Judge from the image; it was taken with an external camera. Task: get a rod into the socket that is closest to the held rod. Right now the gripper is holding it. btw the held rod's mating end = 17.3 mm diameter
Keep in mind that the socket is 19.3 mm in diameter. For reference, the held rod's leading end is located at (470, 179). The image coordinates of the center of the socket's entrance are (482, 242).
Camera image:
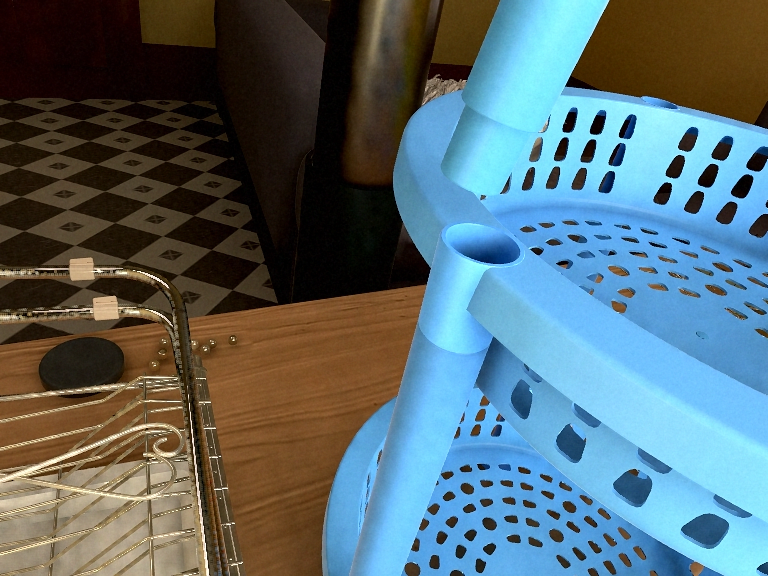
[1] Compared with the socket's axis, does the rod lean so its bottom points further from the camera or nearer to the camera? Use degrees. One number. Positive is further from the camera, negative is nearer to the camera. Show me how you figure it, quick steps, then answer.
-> Bottom at (470, 179)
30 mm back along its center line: (523, 64)
If it were straight, that would be at (505, 59)
The difference has a component of 1.3 px further from the camera
At about 0.86 px/mm, that's 1.3 / 0.86 = 1.5 mm
Its top leans asin(1.5 / 30) = 3° that way, so its bottom points nearer to the camera
So: -3
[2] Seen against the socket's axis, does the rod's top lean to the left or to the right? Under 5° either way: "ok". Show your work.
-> Bottom at (470, 179)
30 mm back along its center line: (523, 64)
If it were straight, that would be at (505, 59)
The difference has a component of 19.4 px to the right
At about 4.4 px/mm, that's 19.4 / 4.4 = 4.4 mm
Its top leans asin(4.4 / 30) = 8° that way, so its bottom points to the left
So: right
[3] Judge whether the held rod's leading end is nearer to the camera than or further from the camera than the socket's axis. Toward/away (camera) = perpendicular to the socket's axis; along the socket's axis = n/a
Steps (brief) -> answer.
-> Bottom at (470, 179), socket at (482, 242)
Gap along the axis ≈ 13.1 mm
Pushed straight in, it lands at (457, 223)
Its miss has a component of 11.6 px further from the camera
Scale that way ≈ 1.72 px/mm
Offset = 11.6 / 1.72 = 6.7 mm
So: further
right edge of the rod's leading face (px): (500, 192)
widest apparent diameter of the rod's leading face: 66 px
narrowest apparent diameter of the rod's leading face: 22 px
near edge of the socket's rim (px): (478, 260)
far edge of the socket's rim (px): (487, 226)
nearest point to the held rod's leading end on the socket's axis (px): (497, 197)
